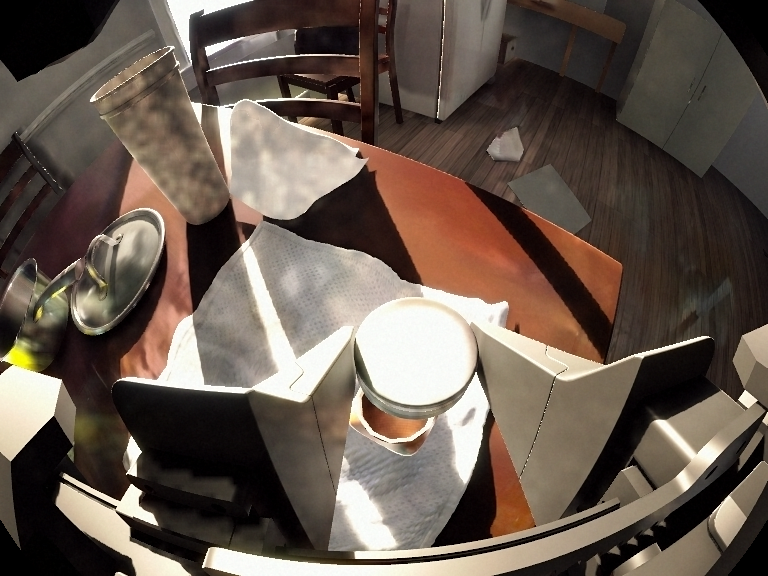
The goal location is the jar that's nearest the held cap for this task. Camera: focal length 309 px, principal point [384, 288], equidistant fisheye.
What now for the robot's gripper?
Tilt the held cap's top 11.3° toward the bottom of the picture, pivoting on its leading end. Shift the held cap 6 mm left and 11 mm toward the bottom of the picture. Then push it straight on.
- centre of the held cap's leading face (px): [414, 363]
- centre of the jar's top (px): [397, 402]
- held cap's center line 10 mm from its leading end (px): [416, 350]
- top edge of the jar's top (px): [396, 362]
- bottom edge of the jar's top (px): [397, 443]
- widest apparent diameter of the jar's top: 82 px
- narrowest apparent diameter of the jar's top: 79 px
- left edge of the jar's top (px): [355, 402]
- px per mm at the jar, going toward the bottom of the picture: 2.2
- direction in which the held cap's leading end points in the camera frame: [0.01, 0.63, 0.78]
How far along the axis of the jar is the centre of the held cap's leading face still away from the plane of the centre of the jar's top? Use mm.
Unclear from nearly end-on: probably 18 to 33 mm. A look from the side would settle it.
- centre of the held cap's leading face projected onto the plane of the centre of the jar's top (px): [411, 377]
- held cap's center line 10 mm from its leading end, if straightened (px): [416, 356]
